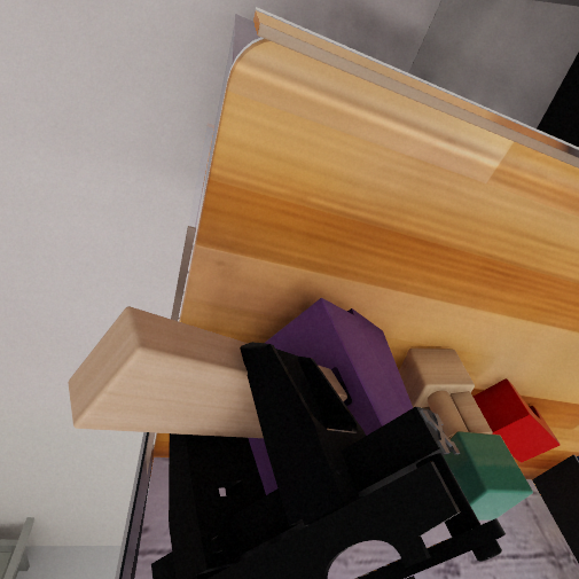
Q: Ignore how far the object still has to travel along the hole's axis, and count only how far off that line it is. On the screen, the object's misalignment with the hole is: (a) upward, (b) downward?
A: (b) downward

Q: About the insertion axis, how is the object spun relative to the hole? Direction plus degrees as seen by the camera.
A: CCW 8.7°

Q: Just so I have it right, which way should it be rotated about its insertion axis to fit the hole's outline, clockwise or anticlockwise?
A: Clockwise

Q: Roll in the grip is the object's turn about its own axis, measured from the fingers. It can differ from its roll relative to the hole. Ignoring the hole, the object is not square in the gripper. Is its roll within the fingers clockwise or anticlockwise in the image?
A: Anticlockwise

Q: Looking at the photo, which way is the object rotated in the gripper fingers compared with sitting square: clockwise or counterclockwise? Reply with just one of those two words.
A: counterclockwise
